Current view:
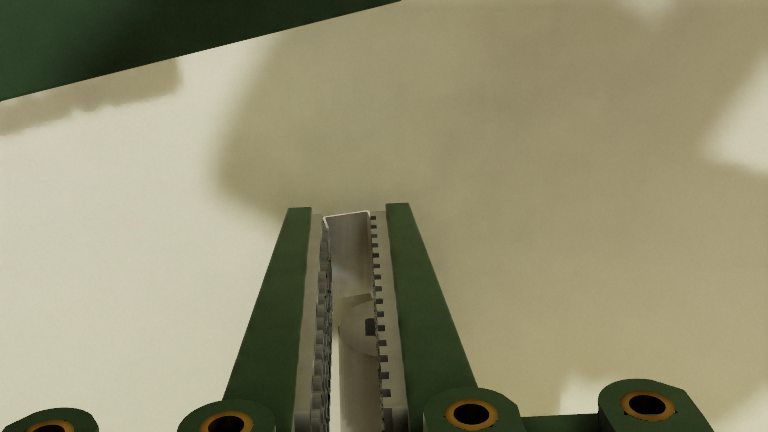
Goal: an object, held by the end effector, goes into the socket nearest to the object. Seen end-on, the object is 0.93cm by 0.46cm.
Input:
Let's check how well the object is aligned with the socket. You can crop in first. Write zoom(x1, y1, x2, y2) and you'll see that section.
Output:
zoom(170, 132, 470, 432)
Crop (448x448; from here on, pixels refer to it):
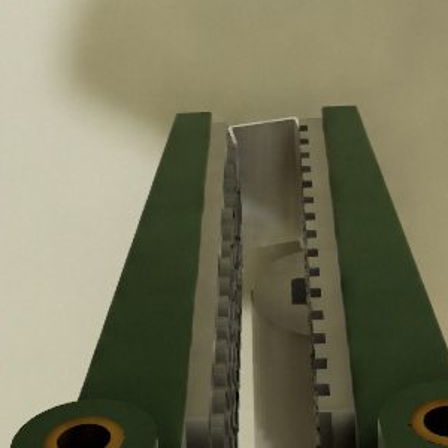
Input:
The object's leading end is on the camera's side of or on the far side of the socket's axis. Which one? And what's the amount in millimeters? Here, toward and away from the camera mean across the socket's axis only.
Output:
Camera's side, 10.5 mm
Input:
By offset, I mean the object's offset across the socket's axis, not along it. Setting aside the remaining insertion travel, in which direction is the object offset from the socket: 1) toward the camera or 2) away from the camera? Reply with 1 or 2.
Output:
1
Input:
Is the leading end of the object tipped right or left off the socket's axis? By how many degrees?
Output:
Right, 2°
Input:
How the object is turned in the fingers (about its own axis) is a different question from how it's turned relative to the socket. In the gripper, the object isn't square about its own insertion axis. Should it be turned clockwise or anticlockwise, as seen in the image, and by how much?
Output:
clockwise, 11°
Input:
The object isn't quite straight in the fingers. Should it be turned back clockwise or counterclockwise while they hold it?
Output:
It should be turned back clockwise, 11 degrees.
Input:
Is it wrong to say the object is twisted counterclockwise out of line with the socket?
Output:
No
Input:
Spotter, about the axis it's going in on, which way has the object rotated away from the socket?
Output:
Counterclockwise
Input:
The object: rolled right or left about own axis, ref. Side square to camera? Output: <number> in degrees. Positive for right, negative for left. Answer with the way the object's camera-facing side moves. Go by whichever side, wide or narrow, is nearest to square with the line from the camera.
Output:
10
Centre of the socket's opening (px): (330, 290)
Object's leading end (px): (272, 253)
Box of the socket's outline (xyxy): [291, 277, 370, 304]
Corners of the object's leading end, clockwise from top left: (235, 249), (301, 238), (309, 257), (242, 268)
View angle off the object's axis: 55°
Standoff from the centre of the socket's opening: 13.4 mm
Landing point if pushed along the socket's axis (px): (273, 332)
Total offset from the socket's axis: 13.4 mm
